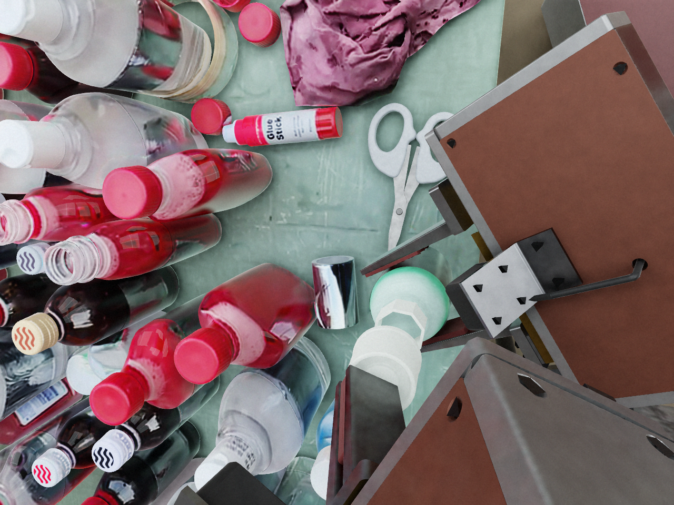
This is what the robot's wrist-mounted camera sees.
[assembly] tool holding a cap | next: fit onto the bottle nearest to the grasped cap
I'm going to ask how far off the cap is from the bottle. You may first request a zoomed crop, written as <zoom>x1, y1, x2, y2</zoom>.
<zoom>320, 300, 440, 420</zoom>
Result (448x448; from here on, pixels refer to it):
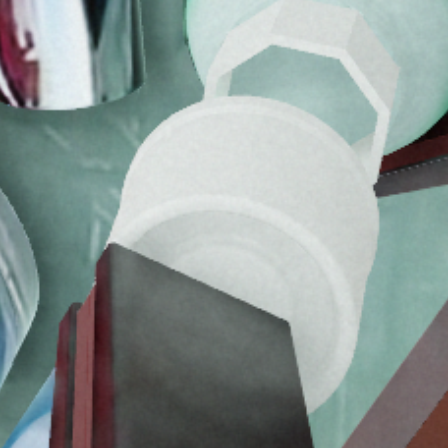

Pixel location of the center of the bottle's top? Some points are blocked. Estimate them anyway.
x=291, y=126

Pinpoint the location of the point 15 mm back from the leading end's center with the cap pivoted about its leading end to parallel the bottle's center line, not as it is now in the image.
x=231, y=261

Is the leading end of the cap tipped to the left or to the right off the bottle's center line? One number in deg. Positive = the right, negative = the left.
-3

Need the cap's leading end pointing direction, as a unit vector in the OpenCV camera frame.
[0.22, -0.26, 0.94]

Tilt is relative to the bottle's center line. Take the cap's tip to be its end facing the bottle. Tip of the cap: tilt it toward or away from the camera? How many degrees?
Away, 3°

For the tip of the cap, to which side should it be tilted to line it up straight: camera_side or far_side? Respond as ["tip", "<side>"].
["tip", "far_side"]

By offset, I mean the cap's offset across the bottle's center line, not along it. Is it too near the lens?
No

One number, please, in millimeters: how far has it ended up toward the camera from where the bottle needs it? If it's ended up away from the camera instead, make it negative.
-5.1 mm

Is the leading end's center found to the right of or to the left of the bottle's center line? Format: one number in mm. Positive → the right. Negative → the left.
-1.2

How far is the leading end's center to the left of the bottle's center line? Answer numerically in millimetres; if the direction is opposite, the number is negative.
1.2

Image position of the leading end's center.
x=250, y=208

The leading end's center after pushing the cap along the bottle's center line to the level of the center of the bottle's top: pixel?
x=270, y=156

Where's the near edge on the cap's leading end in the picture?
x=291, y=99

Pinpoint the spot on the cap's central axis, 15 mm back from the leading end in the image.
x=235, y=269

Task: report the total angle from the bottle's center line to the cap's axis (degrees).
4
